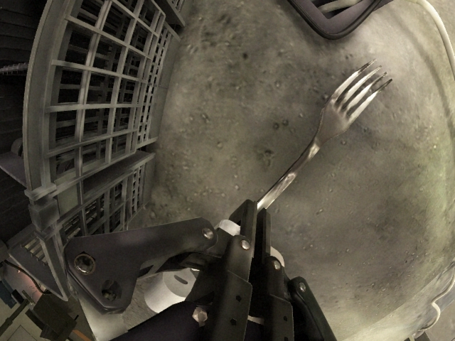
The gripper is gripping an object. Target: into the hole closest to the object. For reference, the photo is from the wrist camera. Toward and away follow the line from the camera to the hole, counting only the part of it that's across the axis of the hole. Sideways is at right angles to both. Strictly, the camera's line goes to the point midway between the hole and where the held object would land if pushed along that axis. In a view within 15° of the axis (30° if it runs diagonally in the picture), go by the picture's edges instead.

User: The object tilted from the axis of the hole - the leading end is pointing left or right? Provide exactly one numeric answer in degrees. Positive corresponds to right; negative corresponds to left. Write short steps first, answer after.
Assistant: Leading end at [192, 269]
50 mm back along its center line: [230, 234]
If it were straight, that would be at [229, 233]
The difference has a component of 1.2 px right
At about 1.39 px/mm, that's 1.2 / 1.39 = 0.9 mm
Its rear end leans asin(0.9 / 50) = 1° that way, so its leading end points left
Final answer: -1

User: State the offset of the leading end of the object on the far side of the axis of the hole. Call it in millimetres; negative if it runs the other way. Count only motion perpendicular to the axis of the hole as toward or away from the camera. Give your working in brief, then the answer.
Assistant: Leading end at [192, 269], hole at [180, 280]
Gap along the axis ≈ 17.2 mm
Pushed straight in, it lands at [182, 278]
Its miss has a component of 2.9 px to the far side
Scale that way ≈ 0.81 px/mm
Offset = 2.9 / 0.81 = 3.6 mm
Final answer: 3.6

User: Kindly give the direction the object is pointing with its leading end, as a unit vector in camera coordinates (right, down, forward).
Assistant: [-0.62, 0.74, 0.28]

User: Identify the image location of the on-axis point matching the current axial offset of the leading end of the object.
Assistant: [190, 271]
